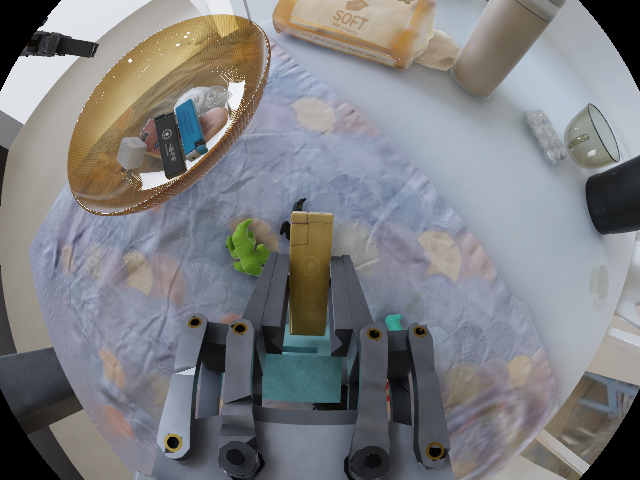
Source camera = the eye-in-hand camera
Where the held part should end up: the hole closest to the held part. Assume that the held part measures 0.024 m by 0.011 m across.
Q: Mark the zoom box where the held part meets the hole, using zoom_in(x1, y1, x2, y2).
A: zoom_in(210, 210, 400, 400)
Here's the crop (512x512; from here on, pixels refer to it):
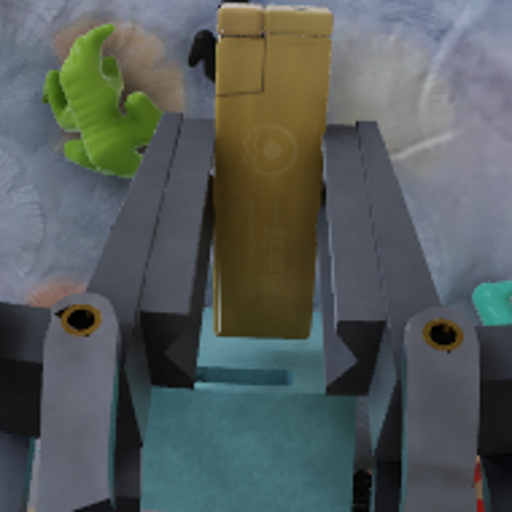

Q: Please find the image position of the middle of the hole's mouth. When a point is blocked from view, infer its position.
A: (239, 376)

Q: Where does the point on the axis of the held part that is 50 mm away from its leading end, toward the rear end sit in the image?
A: (269, 142)

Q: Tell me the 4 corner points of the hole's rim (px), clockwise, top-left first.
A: (189, 365), (294, 370), (293, 386), (180, 380)

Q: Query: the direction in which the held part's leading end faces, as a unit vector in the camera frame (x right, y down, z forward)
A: [-0.05, 0.97, 0.23]

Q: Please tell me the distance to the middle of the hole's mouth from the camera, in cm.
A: 15.6 cm

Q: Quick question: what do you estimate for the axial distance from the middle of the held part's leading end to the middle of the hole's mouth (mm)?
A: 8 mm

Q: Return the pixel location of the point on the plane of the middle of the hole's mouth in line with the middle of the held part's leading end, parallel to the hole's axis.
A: (261, 358)

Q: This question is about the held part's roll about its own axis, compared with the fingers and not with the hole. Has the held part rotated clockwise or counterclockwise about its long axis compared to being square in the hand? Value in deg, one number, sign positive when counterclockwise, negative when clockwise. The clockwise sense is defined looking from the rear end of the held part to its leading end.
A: 1

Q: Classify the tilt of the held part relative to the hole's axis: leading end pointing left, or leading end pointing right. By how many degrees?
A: left, 1°

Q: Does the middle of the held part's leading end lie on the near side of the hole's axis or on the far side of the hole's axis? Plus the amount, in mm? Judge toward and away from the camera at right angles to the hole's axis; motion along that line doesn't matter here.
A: far side, 15 mm

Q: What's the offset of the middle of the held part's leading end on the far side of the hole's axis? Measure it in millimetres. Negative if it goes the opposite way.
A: 15

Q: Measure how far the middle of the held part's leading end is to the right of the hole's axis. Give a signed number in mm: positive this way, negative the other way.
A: 5

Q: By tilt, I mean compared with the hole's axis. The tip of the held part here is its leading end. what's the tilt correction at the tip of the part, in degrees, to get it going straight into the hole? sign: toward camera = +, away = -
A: +21°

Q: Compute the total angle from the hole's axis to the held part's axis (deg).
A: 21°
